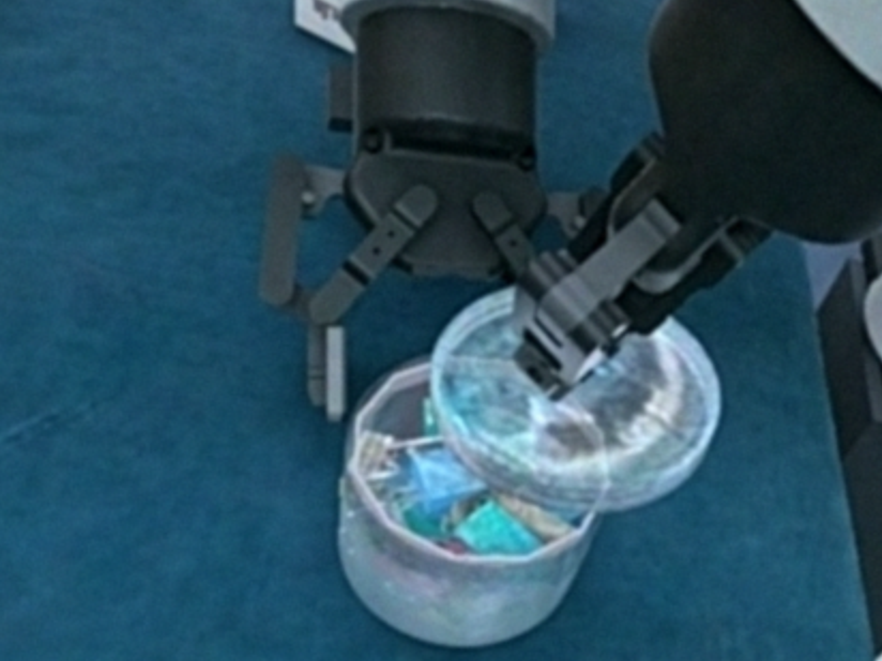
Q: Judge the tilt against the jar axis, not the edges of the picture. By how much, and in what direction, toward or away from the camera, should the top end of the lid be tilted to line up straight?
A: 2° toward the camera

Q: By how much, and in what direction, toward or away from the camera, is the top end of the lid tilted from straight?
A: 2° away from the camera

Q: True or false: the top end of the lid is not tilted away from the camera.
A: False

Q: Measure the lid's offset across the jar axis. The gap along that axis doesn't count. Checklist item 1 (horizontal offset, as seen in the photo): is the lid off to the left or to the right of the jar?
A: Right

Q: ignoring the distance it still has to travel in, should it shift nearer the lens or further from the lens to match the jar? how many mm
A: nearer the lens, 14.3 mm

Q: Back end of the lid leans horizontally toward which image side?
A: Left
